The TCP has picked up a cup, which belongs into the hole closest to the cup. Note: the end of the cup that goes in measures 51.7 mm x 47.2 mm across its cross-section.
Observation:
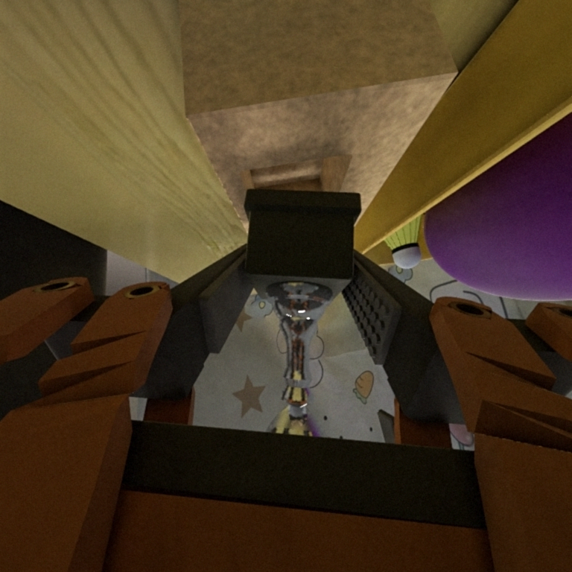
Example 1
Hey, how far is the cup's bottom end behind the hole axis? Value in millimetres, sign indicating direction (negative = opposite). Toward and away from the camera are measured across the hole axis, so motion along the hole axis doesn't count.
-0.1
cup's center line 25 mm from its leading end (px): x=297, y=272
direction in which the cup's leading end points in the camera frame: [0.07, -0.95, 0.31]
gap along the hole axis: 16.2 mm
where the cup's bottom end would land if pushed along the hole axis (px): x=295, y=202
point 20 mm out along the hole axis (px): x=300, y=235
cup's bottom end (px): x=299, y=229

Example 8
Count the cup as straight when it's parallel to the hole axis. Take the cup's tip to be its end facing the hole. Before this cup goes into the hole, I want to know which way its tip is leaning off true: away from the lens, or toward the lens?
Away from the lens
